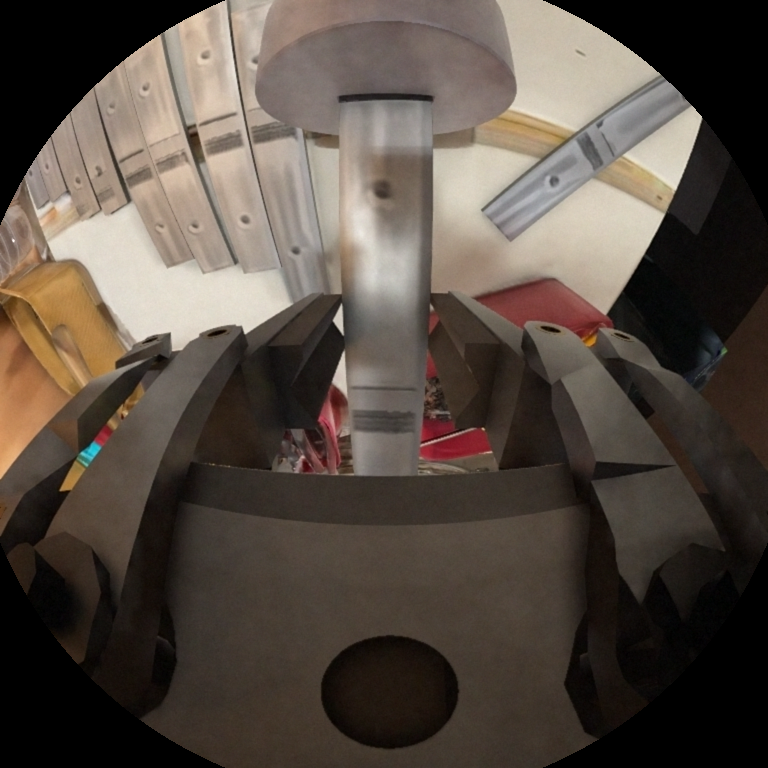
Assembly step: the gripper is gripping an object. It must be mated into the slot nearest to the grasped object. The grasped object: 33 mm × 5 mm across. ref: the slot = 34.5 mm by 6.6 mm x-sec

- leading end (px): [385, 103]
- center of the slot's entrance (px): [386, 97]
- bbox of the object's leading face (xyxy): [339, 101, 432, 108]
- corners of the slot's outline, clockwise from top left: [336, 95], [435, 95], [433, 102], [338, 103]
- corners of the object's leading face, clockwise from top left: [339, 103], [432, 101], [430, 107], [342, 108]
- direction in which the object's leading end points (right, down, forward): [0.00, -0.89, -0.46]
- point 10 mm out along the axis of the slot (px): [386, 118]
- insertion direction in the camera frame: [-0.01, -0.89, -0.46]
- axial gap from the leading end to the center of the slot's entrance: 1.4 mm
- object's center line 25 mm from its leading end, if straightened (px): [386, 159]
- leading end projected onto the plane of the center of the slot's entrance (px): [385, 100]
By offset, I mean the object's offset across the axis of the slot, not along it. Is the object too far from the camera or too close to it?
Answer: Too far from the camera, by 2.7 mm.
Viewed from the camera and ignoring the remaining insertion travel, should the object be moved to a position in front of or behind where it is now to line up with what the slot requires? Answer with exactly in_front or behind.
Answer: in_front
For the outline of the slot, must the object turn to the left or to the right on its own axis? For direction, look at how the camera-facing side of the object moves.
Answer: right
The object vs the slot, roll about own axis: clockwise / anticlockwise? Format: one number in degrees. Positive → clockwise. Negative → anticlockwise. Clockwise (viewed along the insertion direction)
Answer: -3
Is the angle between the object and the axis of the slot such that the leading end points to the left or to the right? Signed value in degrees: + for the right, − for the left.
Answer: 1
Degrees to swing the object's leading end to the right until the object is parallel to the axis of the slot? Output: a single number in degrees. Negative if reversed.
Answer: -1
